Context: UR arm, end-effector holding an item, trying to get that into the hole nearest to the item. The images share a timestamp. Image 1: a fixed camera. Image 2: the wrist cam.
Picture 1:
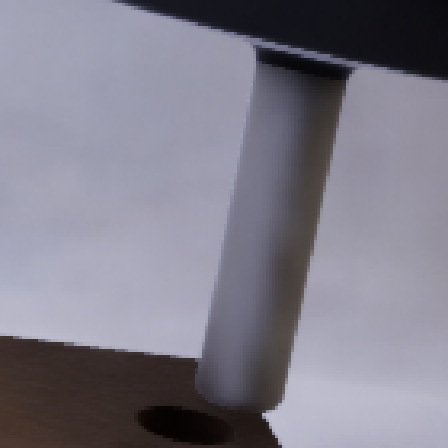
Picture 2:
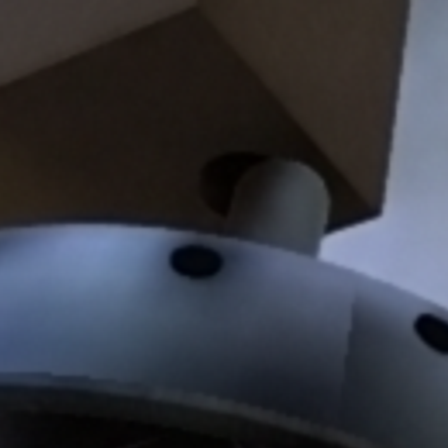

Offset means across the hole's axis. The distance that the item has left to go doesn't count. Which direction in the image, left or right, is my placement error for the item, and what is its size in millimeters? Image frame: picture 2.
Right, 3 mm

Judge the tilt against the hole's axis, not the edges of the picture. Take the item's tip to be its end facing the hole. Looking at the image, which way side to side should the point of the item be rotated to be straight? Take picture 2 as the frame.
Left

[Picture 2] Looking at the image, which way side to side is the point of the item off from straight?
Right

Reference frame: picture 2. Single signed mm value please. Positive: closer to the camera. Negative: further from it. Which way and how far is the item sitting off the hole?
3

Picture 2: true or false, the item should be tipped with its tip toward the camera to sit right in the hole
true

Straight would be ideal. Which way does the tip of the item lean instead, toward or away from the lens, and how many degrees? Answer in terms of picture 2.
Away from the lens, 6°
